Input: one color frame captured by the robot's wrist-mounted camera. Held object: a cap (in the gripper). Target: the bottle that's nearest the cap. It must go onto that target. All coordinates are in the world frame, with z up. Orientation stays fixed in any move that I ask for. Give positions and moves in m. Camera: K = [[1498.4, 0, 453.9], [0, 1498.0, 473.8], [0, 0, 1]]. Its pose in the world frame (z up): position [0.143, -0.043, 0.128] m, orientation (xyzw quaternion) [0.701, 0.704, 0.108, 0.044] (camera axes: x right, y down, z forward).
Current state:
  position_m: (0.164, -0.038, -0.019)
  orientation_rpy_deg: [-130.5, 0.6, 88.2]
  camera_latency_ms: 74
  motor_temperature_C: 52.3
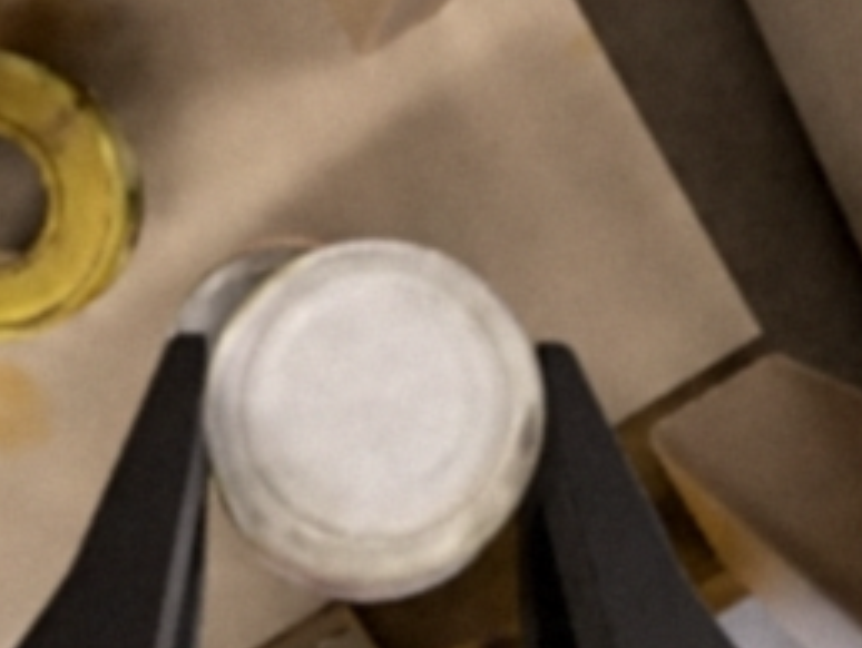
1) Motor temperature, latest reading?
52.3 C
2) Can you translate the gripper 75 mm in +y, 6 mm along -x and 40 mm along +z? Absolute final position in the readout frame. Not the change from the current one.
(0.158, 0.037, 0.021)
